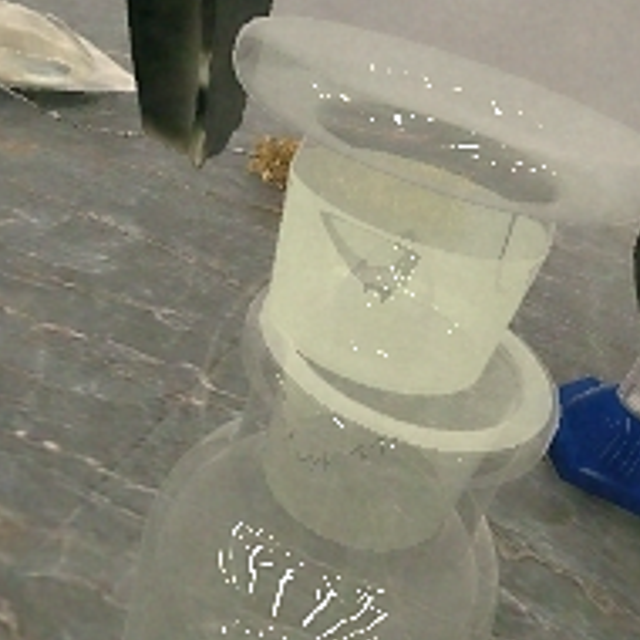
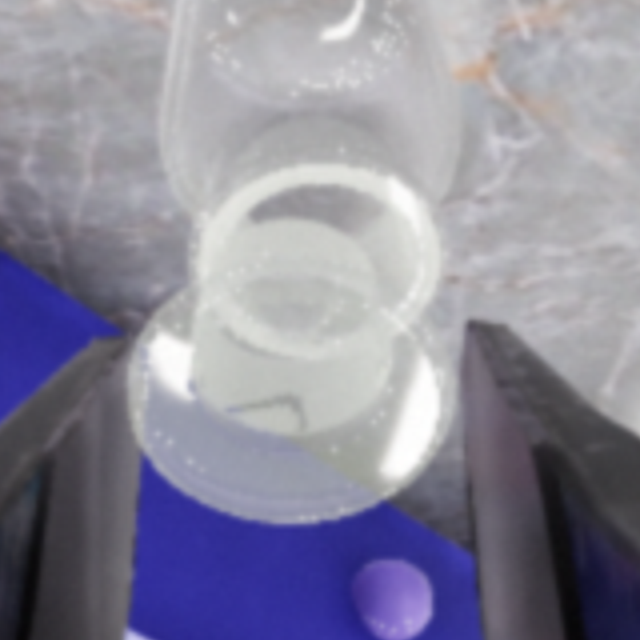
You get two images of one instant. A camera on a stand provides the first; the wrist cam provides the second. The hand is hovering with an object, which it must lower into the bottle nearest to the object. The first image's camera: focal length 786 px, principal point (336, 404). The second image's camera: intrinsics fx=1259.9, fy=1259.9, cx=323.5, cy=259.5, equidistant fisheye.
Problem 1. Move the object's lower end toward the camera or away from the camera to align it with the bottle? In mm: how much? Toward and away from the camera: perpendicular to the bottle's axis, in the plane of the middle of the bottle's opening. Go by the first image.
away, 2.8 mm
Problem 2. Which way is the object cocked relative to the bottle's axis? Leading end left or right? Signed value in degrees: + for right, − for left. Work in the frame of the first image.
+1
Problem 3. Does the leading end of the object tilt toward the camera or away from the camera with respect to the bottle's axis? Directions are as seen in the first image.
toward
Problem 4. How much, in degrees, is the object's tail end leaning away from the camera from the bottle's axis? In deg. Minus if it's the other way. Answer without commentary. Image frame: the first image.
+4
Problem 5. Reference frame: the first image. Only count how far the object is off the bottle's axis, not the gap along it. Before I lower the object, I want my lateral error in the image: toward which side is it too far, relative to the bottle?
The left.
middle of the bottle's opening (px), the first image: (409, 348)
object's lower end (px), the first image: (376, 330)
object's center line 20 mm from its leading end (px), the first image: (445, 132)
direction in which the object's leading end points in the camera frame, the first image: [-0.27, 0.81, 0.52]
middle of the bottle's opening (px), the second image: (320, 265)
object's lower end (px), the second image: (290, 292)
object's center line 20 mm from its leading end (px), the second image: (290, 389)
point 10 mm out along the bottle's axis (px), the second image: (323, 315)
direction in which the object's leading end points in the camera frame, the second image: [-0.03, -0.54, 0.84]
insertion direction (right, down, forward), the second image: [-0.04, -0.60, 0.80]
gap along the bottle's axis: 2.1 mm
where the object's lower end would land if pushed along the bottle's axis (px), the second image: (289, 282)
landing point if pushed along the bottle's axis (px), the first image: (370, 347)
